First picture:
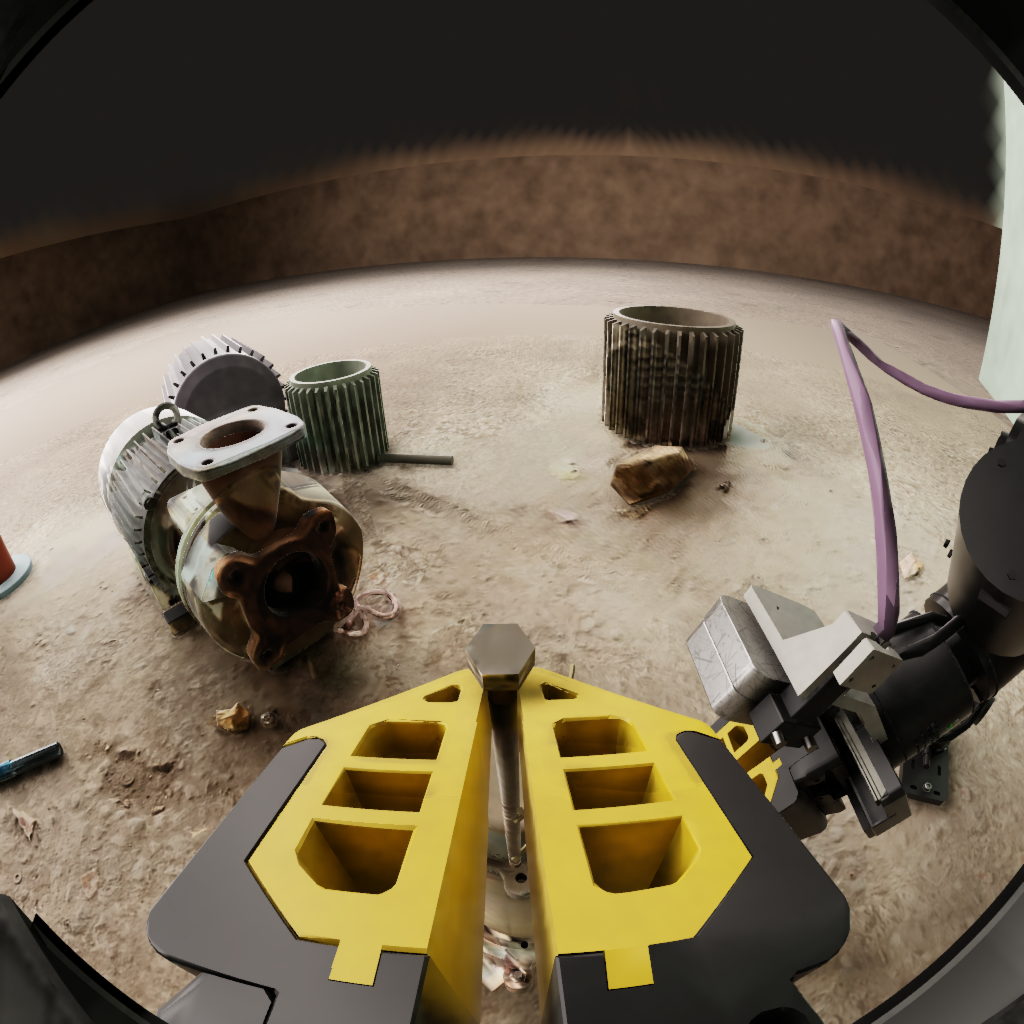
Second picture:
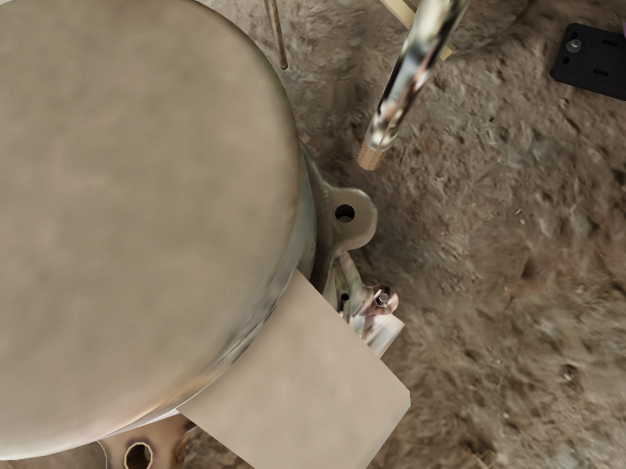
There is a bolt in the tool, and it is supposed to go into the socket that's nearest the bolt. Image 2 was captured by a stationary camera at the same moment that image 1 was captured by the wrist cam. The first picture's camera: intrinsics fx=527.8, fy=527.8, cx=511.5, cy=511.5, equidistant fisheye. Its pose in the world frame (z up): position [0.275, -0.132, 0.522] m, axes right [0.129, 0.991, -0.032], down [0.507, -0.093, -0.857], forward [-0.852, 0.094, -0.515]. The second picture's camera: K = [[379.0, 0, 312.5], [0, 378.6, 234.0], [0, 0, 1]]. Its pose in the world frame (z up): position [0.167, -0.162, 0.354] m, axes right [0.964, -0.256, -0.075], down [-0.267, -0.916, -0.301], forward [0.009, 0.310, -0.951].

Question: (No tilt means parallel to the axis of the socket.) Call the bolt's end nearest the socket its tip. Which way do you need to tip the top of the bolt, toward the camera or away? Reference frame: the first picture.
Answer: away
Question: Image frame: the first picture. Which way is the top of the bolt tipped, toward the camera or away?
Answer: toward
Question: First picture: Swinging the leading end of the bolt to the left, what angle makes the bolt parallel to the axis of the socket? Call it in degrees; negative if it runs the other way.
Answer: 0
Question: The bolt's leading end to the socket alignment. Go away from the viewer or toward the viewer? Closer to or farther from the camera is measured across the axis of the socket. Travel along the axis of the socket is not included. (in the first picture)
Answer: away
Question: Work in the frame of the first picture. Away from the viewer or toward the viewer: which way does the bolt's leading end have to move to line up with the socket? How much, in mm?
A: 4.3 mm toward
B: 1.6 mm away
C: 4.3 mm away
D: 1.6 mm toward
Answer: C
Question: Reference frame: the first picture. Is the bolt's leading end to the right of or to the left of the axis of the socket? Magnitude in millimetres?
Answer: 2.3 mm left
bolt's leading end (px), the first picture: (515, 863)
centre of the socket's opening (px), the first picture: (521, 878)
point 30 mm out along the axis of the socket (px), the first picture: (519, 858)
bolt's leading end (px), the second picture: (368, 160)
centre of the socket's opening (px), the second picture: (345, 213)
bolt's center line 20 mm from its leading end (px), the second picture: (399, 95)
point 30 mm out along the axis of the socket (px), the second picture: (345, 166)
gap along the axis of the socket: 34.9 mm
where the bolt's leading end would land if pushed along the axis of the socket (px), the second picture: (360, 217)
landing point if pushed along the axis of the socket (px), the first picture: (517, 885)
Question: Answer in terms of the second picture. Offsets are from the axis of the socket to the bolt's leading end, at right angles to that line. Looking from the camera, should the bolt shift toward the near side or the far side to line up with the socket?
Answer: Far side
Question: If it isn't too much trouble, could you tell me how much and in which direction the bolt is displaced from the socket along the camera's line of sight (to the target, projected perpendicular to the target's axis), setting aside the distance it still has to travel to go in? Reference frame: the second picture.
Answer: 1.0 mm toward the camera
